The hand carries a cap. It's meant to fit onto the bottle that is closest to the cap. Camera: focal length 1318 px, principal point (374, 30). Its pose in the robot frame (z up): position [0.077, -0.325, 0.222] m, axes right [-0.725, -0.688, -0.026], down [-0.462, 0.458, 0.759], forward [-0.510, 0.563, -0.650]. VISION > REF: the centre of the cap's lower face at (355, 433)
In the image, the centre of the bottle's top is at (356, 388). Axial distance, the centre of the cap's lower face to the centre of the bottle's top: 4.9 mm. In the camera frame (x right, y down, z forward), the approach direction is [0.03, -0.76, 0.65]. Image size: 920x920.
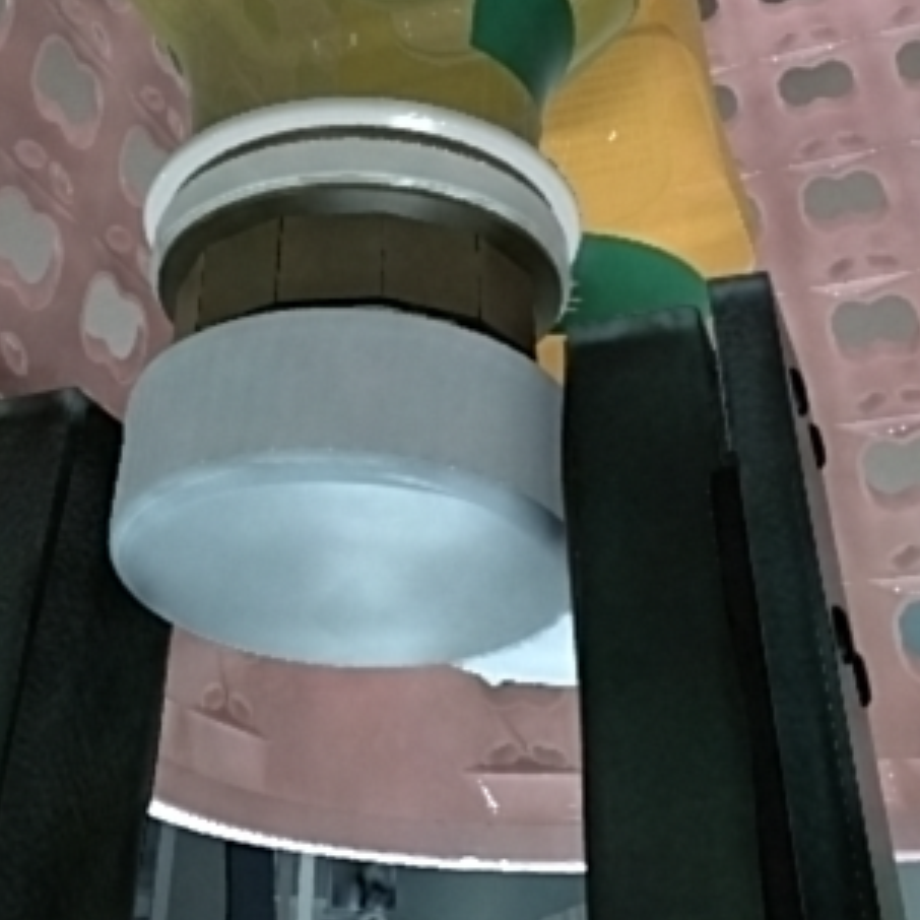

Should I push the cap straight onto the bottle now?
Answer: No. Swing the cap's tail end 4.6 degrees away from the camera, pivoting on its leading end. Move the cap 1.7 mm away from the camera. Then slide it straight on.

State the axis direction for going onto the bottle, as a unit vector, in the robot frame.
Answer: [0.00, 0.00, -1.00]

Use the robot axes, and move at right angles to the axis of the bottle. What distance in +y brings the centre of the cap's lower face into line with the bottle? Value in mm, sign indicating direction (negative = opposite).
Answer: 1.3

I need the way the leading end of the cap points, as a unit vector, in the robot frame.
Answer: [-0.08, 0.04, -1.00]

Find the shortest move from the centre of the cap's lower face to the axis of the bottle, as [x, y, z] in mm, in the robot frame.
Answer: [-1.1, 1.3, 0.0]

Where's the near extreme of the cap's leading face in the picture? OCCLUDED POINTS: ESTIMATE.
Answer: (360, 306)

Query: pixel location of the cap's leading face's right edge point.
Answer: (582, 447)

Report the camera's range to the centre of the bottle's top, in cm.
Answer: 12.2 cm

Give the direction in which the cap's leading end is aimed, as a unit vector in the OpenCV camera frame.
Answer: [0.05, -0.70, 0.71]

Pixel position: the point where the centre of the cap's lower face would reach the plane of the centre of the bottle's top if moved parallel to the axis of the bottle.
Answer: (357, 380)

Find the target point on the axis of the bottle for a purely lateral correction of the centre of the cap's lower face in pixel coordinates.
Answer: (354, 441)
